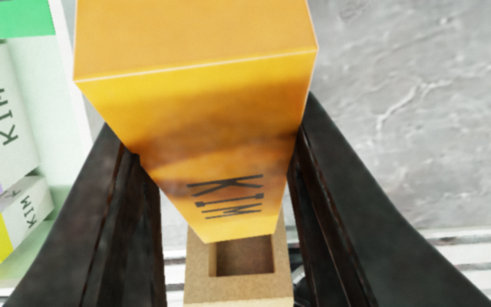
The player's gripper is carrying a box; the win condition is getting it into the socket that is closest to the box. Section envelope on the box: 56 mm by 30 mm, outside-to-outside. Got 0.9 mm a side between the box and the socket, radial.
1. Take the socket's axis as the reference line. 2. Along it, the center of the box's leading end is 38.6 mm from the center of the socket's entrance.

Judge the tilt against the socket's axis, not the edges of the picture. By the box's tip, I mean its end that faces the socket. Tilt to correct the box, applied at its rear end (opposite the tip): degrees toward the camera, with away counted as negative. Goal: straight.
-16°
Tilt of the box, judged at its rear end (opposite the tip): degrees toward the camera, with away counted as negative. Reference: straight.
16°
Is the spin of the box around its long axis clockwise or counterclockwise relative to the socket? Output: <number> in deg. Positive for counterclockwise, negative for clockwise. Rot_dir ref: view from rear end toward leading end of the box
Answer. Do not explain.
4
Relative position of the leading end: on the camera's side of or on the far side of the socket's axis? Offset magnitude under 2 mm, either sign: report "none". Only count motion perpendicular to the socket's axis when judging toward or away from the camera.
none
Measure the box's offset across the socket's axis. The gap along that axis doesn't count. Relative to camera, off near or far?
Far
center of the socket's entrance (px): (240, 220)
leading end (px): (231, 175)
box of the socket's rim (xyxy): [208, 172, 275, 277]
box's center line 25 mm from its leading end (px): (227, 153)
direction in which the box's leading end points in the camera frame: [0.03, 0.38, 0.92]
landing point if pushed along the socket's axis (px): (238, 217)
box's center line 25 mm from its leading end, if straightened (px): (225, 138)
